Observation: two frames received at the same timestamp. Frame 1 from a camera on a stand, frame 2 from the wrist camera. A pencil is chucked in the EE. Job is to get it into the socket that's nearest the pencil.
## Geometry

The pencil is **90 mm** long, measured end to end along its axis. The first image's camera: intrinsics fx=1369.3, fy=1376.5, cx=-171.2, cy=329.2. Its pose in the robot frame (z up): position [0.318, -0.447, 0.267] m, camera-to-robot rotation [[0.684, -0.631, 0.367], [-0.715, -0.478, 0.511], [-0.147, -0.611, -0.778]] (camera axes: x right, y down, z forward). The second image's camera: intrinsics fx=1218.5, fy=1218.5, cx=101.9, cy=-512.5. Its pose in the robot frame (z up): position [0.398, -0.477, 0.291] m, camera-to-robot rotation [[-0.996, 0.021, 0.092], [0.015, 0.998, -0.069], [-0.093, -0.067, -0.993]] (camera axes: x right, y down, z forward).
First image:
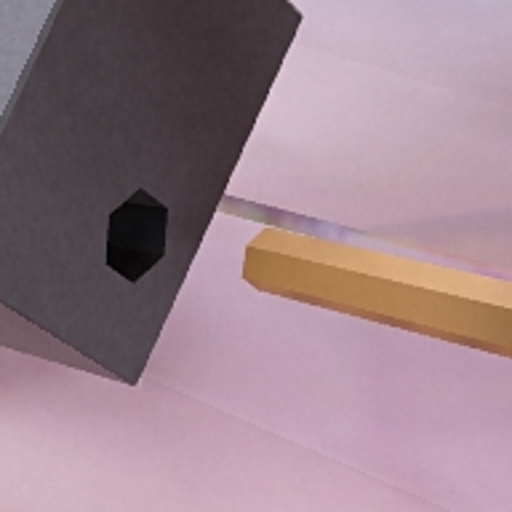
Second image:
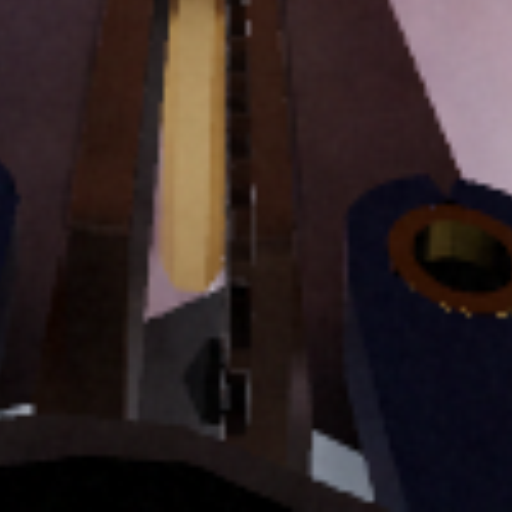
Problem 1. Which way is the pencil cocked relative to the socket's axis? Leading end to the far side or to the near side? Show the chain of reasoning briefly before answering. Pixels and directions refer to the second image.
Leading end at (191, 265)
30 mm back along its center line: (197, 29)
If it were straight, that would be at (198, 49)
The difference has a component of 19.7 px to the far side
At about 8.44 px/mm, that's 19.7 / 8.44 = 2.3 mm
Its rear end leans asin(2.3 / 30) = 4° that way, so its leading end points to the near side
So: Near side

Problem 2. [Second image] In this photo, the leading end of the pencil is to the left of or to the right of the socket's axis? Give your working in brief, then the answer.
Leading end at (191, 265), socket at (229, 382)
Gap along the axis ≈ 11.4 mm
Pushed straight in, it lands at (189, 337)
Its miss has a component of 41.7 px left
Scale that way ≈ 9.6 px/mm
Offset = 41.7 / 9.6 = 4.3 mm
So: Left

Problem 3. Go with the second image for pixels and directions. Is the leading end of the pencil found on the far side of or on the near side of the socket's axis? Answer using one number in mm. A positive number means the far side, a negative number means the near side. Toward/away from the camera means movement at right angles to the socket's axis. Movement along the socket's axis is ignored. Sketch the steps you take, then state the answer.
The second image: leading end at (191, 265), socket at (229, 382)
The first image: leading end at (261, 258), socket at (137, 236)
Let g be the gap along the axis, d the offset away from the second image's camera, and s the offset to the right in the second image
s ≈ -4.3 mm
In the second image it looks 9.2 mm out along the axis: 0.52 g + 0.85 d + 0.02 s = 9.2
In the first image it looks 0.1 mm across the axis (down is positive): 0.75 d + 0.67 s = 0.1
Solving: g = 11.4 mm, d = 4.0 mm
So: 4.0
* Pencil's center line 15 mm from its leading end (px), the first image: (398, 292)
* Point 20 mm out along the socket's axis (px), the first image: (295, 264)
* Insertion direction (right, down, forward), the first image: [-0.54, -0.18, 0.82]
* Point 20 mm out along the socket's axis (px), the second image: (235, 250)
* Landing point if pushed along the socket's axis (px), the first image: (175, 243)
